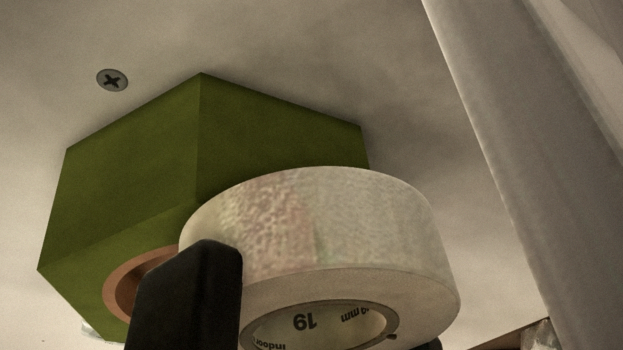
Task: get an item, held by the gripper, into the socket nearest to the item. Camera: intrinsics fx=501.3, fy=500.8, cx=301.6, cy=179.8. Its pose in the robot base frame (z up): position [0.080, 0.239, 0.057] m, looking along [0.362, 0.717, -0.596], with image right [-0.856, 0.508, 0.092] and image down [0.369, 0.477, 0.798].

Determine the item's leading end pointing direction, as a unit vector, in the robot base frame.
[0.02, 0.00, -1.00]
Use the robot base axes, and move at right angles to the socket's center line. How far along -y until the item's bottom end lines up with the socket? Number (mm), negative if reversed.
-16.6
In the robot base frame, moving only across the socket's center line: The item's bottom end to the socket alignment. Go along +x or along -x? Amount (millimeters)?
+x, 34.6 mm
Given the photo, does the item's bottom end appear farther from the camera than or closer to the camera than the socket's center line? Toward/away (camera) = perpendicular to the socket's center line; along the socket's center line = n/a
Closer
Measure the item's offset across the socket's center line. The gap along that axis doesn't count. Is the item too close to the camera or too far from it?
Too close
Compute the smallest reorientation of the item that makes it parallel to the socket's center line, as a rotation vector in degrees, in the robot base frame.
[0, 1, 0]
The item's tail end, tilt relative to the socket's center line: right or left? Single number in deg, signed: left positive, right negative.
-0.8
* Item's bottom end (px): (308, 244)
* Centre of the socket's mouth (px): (226, 298)
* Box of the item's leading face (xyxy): [178, 164, 432, 298]
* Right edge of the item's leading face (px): (429, 235)
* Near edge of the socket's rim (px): (216, 245)
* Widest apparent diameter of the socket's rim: 218 px
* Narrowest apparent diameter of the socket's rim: 90 px
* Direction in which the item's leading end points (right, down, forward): [-0.11, -0.79, 0.60]
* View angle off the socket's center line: 66.0 degrees
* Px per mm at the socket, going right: 3.7
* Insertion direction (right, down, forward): [-0.09, -0.80, 0.60]
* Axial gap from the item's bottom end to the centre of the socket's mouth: 3.4 mm
